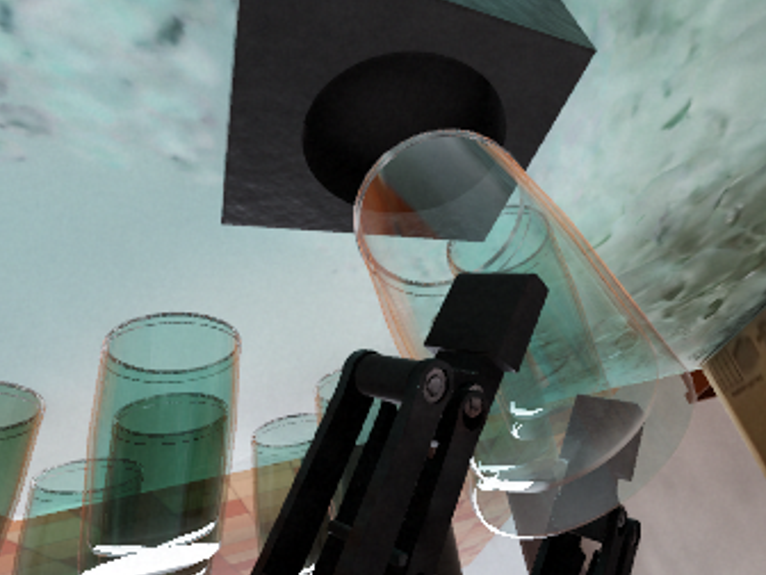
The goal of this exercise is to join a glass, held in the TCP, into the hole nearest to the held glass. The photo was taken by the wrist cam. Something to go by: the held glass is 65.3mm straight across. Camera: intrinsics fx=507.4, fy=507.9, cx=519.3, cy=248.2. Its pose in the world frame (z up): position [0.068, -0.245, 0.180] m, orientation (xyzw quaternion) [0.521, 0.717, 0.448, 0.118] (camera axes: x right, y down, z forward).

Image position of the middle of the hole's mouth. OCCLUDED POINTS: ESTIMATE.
(410, 143)
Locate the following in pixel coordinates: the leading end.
(443, 213)
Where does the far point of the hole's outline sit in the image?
(429, 208)
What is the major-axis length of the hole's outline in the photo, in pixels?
205 px
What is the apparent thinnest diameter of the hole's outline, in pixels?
160 px
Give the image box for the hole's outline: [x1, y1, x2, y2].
[302, 51, 505, 213]
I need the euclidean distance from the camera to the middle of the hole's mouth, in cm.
18.0 cm
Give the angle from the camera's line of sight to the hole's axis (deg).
41 degrees
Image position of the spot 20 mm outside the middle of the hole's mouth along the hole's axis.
(421, 184)
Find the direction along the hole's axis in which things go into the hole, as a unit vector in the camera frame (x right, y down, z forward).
[-0.30, -0.77, 0.57]
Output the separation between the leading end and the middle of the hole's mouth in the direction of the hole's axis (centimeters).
1.12 cm
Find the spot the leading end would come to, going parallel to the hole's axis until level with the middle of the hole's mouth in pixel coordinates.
(437, 191)
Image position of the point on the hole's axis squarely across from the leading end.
(416, 166)
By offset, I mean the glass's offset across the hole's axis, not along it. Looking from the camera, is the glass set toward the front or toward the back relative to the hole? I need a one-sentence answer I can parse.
It is set toward the back.
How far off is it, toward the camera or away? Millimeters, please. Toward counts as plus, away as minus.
-25.9 mm
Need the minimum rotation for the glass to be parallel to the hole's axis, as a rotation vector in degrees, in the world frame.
[-2, 20, 0]
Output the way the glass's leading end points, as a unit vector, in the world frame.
[0.33, 0.04, -0.94]
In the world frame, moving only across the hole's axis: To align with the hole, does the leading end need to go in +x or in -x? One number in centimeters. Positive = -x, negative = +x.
2.02
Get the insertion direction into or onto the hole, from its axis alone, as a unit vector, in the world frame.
[0.00, 0.00, -1.00]
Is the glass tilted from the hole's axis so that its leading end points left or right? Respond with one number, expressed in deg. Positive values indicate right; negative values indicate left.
-8
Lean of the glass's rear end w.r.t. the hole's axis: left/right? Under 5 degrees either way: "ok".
Right
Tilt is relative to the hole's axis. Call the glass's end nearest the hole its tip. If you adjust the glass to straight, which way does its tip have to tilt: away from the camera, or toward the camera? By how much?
Toward the camera, 18 degrees
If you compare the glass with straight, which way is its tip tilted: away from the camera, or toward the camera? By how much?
Away from the camera, 18 degrees
